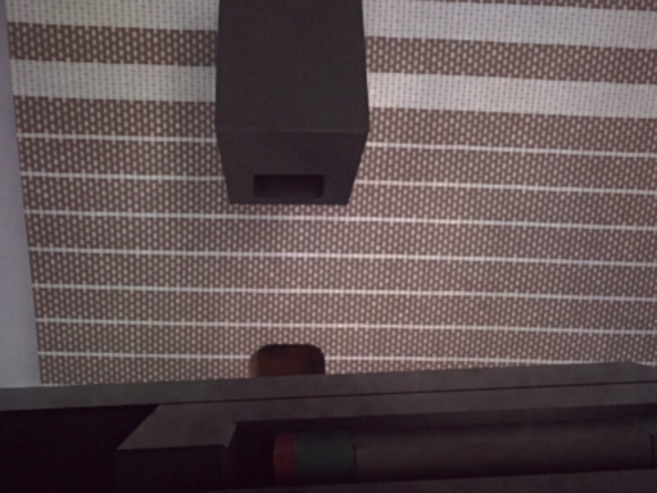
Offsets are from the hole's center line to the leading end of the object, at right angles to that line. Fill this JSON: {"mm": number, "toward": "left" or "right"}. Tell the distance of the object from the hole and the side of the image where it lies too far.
{"mm": 1.0, "toward": "left"}
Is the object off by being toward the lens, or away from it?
Away from the lens, 8.3 mm.
